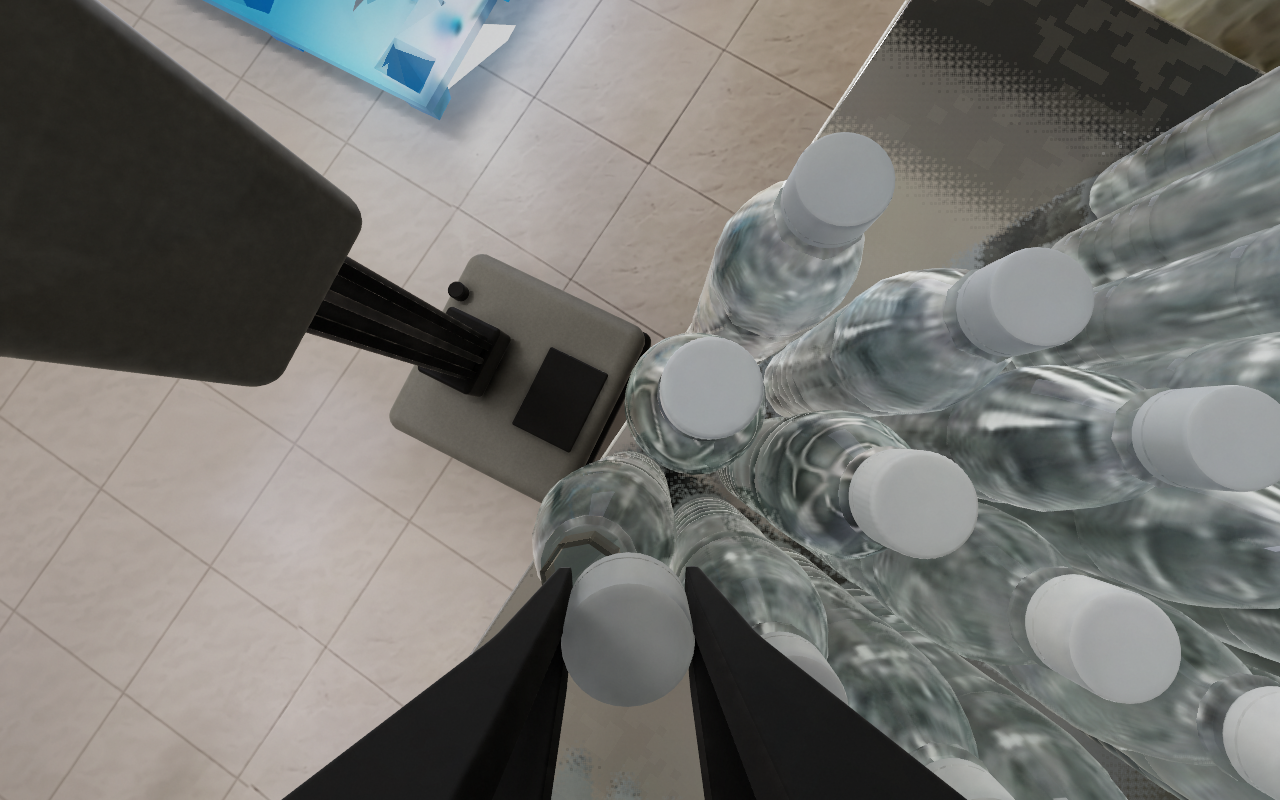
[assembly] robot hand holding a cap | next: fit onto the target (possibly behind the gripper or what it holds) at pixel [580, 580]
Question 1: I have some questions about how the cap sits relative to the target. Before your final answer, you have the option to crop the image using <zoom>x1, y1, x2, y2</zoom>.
<zoom>410, 470, 740, 800</zoom>
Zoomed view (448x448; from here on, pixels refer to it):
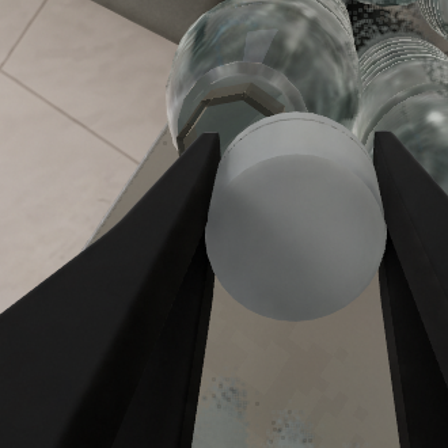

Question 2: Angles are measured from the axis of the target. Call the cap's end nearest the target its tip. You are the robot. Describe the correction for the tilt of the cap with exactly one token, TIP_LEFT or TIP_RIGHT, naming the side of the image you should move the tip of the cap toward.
TIP_RIGHT

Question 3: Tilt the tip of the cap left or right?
Right

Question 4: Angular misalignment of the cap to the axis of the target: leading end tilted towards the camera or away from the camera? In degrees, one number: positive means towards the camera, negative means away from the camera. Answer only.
9

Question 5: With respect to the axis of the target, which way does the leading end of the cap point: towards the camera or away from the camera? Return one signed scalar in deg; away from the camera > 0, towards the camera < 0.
-9

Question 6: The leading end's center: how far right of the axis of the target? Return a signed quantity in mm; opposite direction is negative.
14

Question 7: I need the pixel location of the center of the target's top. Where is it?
(232, 150)

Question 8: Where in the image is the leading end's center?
(296, 188)

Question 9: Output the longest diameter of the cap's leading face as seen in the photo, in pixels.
163

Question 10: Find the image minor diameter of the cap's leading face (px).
153

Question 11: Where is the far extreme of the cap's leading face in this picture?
(269, 260)

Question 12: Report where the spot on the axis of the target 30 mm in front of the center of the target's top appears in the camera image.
(199, 212)

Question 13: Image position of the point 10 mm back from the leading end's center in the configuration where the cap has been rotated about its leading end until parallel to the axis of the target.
(292, 212)

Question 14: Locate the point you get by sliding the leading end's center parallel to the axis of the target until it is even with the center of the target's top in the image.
(300, 159)

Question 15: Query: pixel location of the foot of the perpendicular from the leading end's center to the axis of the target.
(217, 178)
